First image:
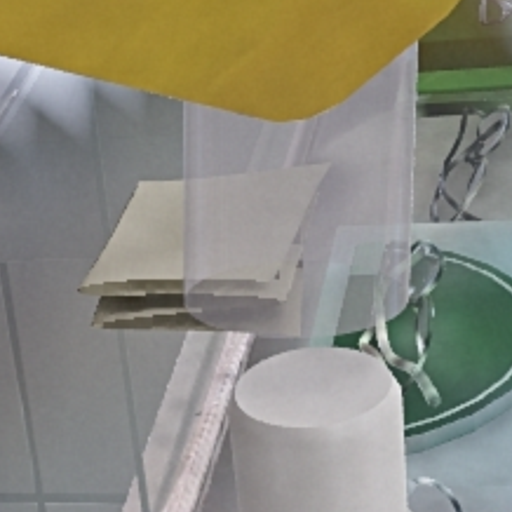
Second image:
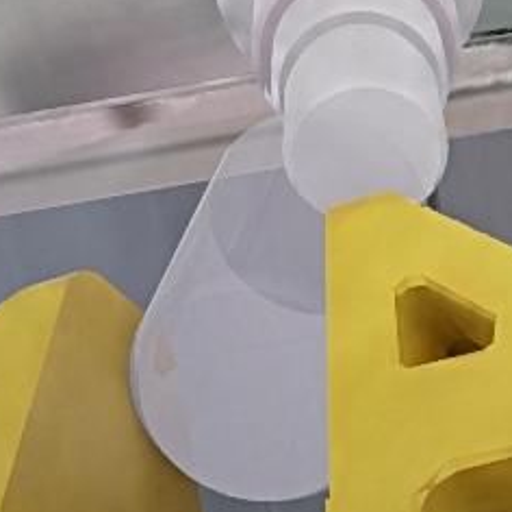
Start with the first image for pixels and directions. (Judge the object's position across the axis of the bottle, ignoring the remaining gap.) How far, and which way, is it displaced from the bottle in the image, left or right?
0.8 mm left

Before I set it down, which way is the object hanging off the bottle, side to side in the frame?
Left

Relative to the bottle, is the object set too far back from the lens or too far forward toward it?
Too far back from the lens, 4.1 mm.

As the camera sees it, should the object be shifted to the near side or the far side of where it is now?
the near side

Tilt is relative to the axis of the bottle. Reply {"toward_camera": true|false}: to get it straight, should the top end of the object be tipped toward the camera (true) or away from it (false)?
{"toward_camera": true}

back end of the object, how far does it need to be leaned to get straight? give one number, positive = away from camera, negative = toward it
-7°

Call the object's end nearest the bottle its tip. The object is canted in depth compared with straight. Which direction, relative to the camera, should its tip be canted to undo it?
Away from the camera

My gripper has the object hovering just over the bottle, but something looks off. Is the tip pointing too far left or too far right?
Too far left.
